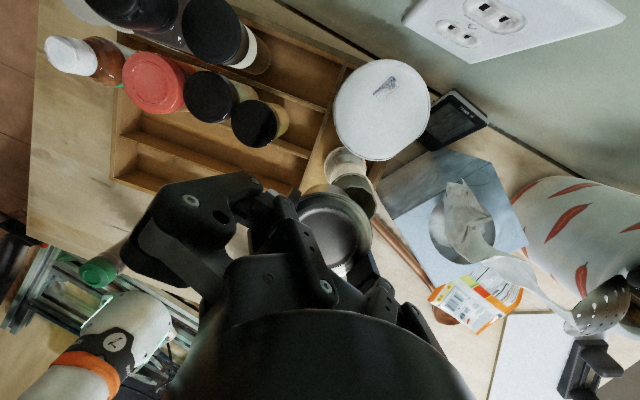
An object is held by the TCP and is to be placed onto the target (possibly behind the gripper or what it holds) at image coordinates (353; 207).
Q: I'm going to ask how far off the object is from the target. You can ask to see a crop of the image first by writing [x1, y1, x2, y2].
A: [220, 100, 420, 300]
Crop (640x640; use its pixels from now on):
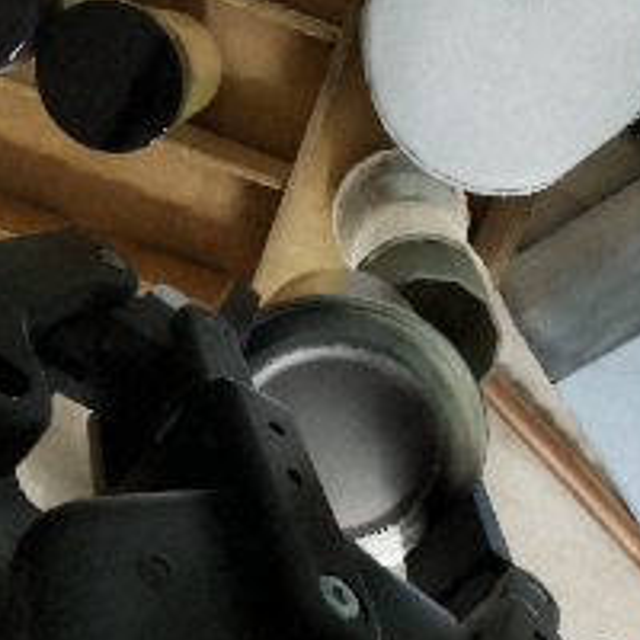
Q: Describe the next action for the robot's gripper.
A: Swing the object's rear end 3.8° away from the camera, pivoting on its leading end. Move the object 26.2 mm right and 3.1 mm away from the camera. Then guide it straight on.
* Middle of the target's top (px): [427, 343]
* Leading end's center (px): [334, 351]
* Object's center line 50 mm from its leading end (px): [331, 428]
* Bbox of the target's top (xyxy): [353, 273, 502, 409]
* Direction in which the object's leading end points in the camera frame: [0.03, -0.30, 0.95]
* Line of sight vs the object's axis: 19.7°
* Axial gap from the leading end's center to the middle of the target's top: 6.9 mm
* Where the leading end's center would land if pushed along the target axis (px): [335, 341]
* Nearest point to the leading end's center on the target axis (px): [429, 353]
